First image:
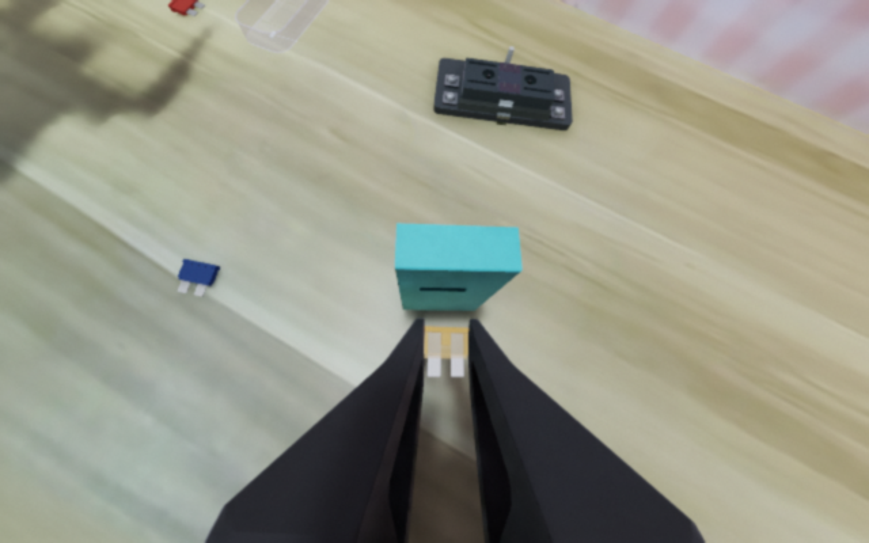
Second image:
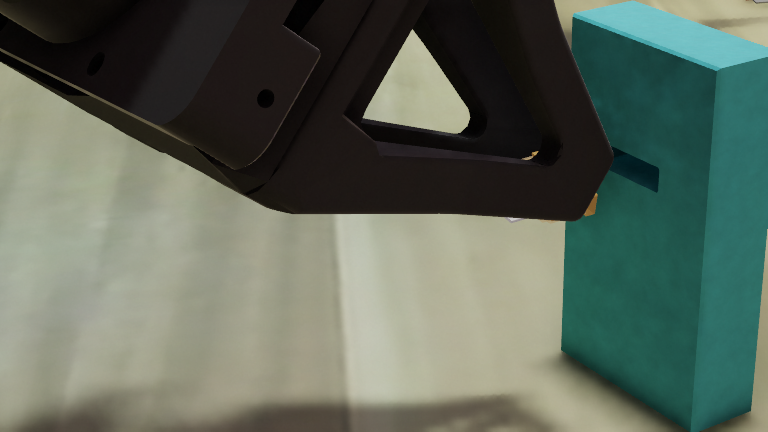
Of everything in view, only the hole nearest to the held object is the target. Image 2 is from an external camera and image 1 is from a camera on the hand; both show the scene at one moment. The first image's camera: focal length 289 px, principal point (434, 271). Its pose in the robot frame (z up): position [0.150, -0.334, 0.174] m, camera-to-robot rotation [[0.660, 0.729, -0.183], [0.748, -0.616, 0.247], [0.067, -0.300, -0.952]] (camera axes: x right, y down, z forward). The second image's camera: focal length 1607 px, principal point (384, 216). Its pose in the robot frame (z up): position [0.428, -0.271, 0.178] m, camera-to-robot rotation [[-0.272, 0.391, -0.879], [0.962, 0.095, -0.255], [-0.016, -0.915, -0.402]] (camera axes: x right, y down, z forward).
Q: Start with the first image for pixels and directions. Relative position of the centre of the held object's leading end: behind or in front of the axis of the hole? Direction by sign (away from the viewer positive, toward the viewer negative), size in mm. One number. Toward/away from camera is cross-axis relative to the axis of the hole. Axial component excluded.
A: 0

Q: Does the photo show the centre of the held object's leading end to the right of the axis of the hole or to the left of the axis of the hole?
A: Right

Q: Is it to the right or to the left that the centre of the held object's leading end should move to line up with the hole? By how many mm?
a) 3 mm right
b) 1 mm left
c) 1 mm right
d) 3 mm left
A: b

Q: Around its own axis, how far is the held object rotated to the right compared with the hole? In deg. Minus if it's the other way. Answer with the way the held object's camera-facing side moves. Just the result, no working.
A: 9
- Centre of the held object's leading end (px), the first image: (445, 327)
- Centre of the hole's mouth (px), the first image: (443, 289)
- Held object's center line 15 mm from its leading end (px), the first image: (445, 368)
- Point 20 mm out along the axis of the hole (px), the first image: (443, 339)
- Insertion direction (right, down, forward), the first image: [0.00, -0.95, 0.30]
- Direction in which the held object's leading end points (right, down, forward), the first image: [0.01, -0.96, 0.29]
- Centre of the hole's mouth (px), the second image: (625, 165)
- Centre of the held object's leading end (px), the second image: (566, 181)
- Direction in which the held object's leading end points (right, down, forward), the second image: [0.85, -0.24, 0.47]
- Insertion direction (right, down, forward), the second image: [0.84, -0.23, 0.49]
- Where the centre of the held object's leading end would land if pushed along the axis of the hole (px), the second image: (628, 164)
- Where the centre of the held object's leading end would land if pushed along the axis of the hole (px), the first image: (445, 289)

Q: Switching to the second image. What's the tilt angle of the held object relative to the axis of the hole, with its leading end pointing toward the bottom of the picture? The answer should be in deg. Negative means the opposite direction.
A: 0

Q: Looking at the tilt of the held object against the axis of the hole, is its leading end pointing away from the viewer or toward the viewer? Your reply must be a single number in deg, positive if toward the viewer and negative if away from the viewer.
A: 1

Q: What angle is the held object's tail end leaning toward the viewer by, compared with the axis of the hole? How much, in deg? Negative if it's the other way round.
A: -1

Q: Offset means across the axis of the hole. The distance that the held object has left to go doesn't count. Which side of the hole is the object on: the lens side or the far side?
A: the lens side

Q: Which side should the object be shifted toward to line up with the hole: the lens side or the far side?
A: the far side
